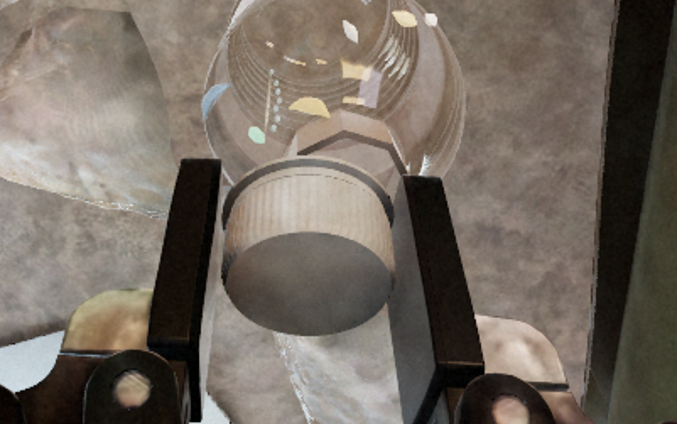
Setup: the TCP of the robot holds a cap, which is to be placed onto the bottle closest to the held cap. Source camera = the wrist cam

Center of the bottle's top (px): [347, 191]
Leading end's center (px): [307, 218]
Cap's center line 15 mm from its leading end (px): [307, 285]
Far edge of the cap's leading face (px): [316, 273]
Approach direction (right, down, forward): [0.05, -0.38, 0.92]
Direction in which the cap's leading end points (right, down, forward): [0.05, -0.65, 0.75]
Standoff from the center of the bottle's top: 0.0071 m
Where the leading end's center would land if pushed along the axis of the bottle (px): [306, 201]
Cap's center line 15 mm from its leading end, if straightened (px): [309, 262]
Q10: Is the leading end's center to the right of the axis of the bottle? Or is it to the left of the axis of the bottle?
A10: Left
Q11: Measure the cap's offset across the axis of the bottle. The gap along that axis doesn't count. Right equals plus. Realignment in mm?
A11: 7.9 mm
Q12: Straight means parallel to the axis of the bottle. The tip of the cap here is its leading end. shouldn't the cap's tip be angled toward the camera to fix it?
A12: no
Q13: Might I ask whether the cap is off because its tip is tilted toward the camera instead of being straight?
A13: Yes
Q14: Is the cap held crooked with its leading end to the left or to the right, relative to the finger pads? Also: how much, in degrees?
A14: 0 deg
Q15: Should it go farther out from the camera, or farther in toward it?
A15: Farther in toward the camera, 1.0 mm.
